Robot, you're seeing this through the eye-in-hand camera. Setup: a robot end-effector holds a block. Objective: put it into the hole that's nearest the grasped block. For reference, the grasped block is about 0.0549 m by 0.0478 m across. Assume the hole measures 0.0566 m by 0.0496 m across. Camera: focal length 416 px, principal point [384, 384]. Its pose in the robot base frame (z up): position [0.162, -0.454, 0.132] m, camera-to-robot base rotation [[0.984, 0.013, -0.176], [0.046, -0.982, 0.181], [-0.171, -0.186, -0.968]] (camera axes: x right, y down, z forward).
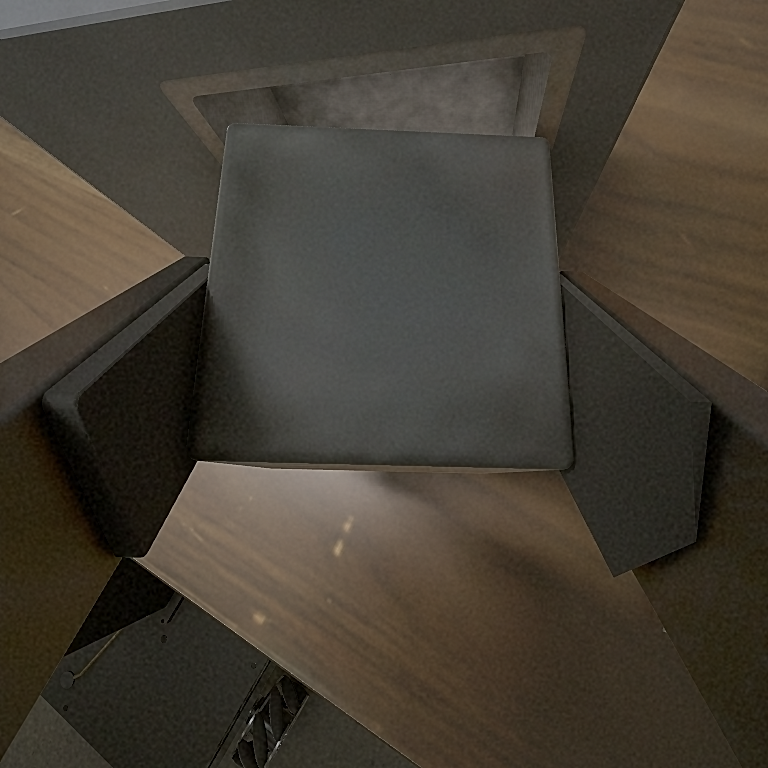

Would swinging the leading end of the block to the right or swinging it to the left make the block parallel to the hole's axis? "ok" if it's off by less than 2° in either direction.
ok
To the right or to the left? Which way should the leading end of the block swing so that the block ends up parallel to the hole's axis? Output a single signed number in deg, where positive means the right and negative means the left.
1.2
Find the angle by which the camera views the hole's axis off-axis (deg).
53.8
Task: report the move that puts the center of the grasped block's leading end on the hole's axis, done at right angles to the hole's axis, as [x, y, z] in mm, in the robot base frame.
[0.9, 0.0, 6.6]
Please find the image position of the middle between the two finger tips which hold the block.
[383, 329]
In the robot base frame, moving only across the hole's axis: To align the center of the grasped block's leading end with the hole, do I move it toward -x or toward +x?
+x
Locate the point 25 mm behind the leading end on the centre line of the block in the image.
[382, 318]
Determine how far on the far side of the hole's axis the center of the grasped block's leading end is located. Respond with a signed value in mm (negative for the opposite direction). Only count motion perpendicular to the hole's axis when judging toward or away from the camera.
7
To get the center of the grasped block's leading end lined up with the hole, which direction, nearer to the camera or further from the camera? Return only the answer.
Nearer
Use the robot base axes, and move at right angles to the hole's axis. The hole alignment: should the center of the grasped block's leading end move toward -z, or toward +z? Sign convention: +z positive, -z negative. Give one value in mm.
7
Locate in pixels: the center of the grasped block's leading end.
[385, 214]
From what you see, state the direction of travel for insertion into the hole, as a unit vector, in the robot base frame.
[0.00, 1.00, 0.00]
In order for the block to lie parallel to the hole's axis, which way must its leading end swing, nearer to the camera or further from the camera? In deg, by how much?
2.5° nearer
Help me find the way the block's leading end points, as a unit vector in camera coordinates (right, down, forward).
[0.02, -0.97, 0.22]
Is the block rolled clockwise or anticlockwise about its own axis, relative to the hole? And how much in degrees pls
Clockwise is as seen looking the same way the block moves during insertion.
12.0° clockwise
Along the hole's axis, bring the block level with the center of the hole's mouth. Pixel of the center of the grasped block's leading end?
[385, 202]
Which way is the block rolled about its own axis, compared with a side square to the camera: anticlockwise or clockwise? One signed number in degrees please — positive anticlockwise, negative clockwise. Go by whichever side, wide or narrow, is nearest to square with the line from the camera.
-1.2
